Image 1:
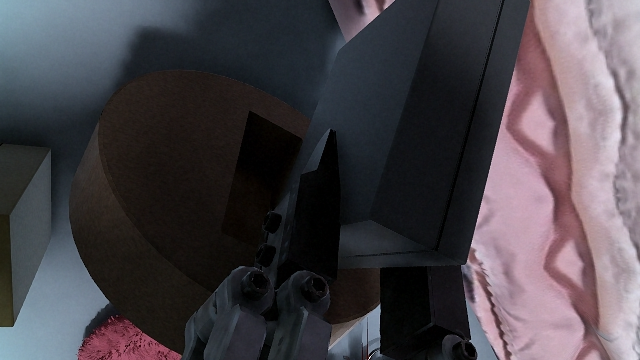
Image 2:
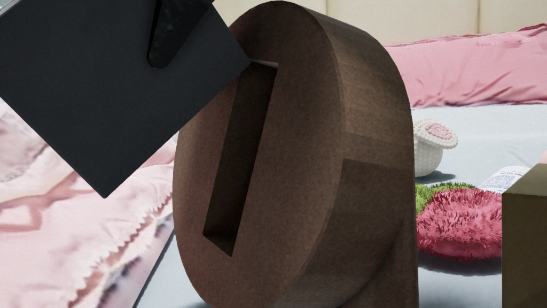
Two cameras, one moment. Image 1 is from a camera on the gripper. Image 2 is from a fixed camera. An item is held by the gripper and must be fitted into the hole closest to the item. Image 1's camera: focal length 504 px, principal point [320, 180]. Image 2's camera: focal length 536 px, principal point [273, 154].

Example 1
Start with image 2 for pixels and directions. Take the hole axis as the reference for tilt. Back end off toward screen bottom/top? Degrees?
Toward screen top, 37°
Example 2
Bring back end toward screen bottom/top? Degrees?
Toward screen bottom, 37°
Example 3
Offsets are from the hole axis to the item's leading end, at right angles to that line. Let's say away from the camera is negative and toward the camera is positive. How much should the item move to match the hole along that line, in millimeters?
+13.1 mm
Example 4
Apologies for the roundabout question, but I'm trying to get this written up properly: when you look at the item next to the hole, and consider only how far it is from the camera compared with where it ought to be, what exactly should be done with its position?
Move it closer to the camera
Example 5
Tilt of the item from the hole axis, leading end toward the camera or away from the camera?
away
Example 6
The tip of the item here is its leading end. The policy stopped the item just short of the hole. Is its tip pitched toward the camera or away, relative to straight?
Its tip is pitched away from the camera.
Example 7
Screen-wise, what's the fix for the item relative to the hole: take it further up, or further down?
Take it further down on the screen.
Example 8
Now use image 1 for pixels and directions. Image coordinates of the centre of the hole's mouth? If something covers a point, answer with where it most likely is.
[269, 177]
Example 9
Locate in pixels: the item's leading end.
[335, 154]
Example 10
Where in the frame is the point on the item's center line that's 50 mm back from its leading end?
[414, 116]
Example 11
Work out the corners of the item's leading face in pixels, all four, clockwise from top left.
[338, 49], [395, 84], [333, 270], [264, 239]
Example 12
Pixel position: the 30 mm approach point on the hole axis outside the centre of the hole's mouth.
[308, 123]
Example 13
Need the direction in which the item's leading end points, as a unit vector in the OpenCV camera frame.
[-0.42, 0.17, 0.89]
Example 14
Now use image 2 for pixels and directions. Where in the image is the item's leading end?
[169, 122]
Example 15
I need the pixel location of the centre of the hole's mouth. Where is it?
[237, 154]
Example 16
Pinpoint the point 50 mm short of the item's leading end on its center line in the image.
[87, 23]
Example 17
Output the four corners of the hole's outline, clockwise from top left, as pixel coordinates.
[243, 58], [279, 62], [231, 257], [202, 234]
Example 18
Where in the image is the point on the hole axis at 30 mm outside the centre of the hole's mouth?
[172, 143]
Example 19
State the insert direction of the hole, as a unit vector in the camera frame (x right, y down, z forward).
[0.82, 0.15, 0.56]
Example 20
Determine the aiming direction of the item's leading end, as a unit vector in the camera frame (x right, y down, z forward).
[0.50, 0.70, 0.51]
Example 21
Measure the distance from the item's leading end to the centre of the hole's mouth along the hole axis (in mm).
27.4 mm
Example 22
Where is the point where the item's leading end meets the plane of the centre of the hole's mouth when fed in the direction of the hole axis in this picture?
[226, 133]
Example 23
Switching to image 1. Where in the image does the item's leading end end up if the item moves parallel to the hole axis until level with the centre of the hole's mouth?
[297, 202]
